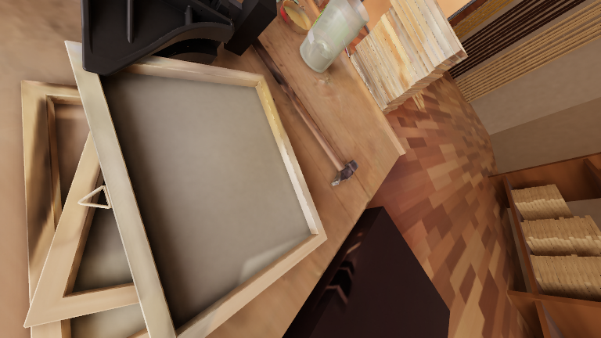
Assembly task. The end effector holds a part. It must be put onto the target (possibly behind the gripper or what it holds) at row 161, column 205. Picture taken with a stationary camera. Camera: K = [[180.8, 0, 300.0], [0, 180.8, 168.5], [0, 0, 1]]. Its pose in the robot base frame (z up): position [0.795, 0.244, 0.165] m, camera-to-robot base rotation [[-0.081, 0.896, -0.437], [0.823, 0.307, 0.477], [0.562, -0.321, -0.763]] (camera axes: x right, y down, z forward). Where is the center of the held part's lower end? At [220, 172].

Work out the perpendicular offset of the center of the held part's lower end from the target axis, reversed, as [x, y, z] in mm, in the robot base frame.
[-10.6, -14.6, 0.0]
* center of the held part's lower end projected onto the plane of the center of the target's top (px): [217, 175]
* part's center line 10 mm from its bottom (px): [223, 169]
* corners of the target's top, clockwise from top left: [119, 40], [274, 98], [283, 271], [20, 330]

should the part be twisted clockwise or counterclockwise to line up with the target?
clockwise

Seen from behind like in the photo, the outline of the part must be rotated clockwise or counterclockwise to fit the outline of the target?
clockwise

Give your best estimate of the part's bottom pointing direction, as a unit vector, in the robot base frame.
[0.01, -0.07, -1.00]
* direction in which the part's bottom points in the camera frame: [-0.62, 0.31, 0.72]

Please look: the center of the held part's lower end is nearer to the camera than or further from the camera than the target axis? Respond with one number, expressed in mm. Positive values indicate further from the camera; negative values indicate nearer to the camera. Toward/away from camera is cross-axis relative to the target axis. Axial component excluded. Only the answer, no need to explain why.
-8

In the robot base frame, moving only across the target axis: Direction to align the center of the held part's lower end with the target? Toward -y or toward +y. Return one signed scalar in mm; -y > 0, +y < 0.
15

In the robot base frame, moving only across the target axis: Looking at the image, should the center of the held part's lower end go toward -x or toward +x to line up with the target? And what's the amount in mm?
11 mm -x

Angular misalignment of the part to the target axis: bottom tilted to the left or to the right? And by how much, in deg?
4 deg left
